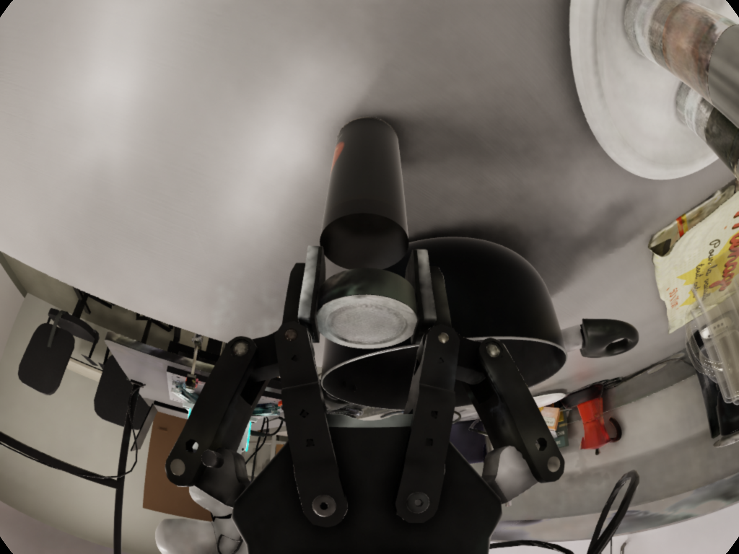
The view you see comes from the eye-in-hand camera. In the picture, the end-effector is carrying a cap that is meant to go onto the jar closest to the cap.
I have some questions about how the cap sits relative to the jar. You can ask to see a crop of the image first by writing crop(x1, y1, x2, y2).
crop(270, 160, 480, 370)
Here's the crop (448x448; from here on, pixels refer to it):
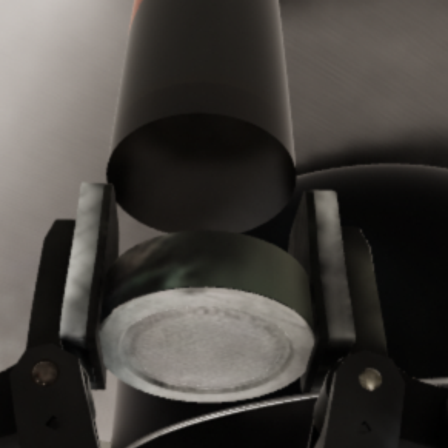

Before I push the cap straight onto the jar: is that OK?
No. Tilt the cap's rear end 4.0 degrees away from the viewer, pivoting on its leading end. Move the cap 1.7 mm to the left and 4.1 mm toward the viewer. Then guide it straight on.
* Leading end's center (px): (207, 297)
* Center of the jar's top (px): (201, 182)
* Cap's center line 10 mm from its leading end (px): (206, 342)
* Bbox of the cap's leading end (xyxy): [103, 230, 311, 350]
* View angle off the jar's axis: 49.5 degrees
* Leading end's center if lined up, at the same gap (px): (198, 286)
